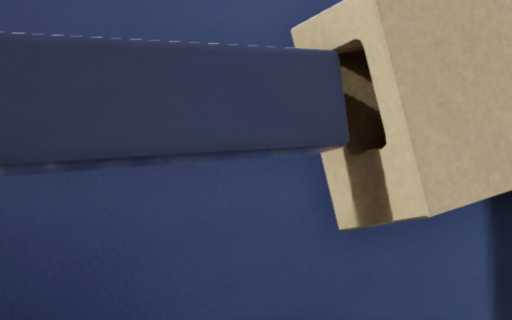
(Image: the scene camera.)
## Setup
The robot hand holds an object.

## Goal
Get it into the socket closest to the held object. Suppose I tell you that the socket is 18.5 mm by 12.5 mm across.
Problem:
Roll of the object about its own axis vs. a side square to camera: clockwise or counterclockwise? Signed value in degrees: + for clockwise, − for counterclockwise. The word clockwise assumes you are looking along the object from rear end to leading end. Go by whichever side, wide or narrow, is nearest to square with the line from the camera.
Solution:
-11
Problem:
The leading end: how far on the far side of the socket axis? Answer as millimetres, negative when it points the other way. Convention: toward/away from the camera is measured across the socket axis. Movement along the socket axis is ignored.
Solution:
+0.3
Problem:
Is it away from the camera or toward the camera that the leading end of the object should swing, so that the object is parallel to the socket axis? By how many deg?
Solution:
toward, 11 deg
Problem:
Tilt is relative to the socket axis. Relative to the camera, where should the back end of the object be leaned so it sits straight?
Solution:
Away from the camera
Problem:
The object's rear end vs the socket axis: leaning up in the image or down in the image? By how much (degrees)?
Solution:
up, 8 deg
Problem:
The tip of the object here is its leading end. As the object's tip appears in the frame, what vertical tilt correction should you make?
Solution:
Tip tilted up
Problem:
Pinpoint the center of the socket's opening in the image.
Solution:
[355, 98]
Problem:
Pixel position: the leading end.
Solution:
[326, 102]
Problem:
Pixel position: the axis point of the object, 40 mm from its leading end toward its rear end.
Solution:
[76, 104]
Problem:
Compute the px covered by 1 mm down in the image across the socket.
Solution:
6.0
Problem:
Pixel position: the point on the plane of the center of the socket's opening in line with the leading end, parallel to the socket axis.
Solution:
[353, 97]
